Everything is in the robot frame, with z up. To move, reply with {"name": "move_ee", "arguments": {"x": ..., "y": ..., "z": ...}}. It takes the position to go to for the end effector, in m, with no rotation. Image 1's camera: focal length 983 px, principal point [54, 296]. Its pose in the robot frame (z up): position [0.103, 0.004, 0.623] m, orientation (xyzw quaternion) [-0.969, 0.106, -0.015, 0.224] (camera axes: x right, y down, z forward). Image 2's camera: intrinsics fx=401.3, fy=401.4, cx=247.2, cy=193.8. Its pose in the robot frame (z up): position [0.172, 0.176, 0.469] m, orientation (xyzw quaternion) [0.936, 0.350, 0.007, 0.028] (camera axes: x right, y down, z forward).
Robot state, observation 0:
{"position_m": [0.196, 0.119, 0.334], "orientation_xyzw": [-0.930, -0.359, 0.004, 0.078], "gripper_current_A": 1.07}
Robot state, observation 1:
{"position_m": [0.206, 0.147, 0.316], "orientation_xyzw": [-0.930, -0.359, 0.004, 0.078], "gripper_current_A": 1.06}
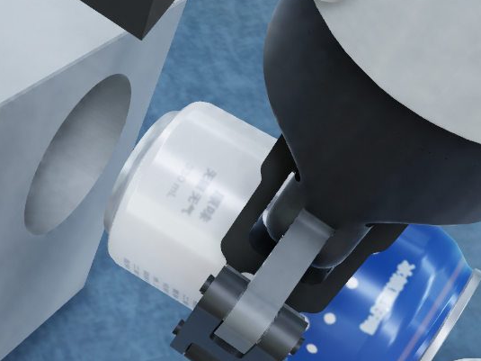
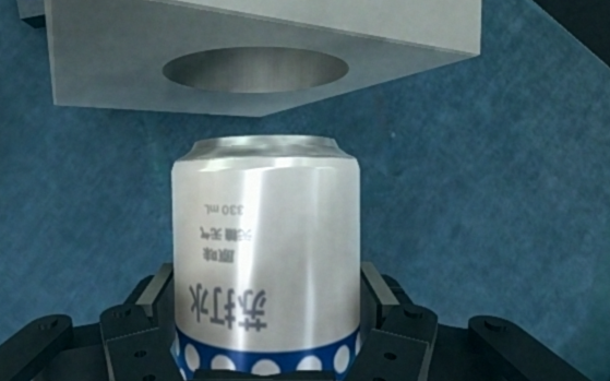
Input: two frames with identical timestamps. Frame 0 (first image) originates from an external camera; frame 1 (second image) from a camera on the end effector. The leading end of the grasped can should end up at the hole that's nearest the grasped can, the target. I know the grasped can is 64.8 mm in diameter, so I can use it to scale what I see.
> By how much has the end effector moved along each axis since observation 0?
[0.010, 0.028, -0.018]
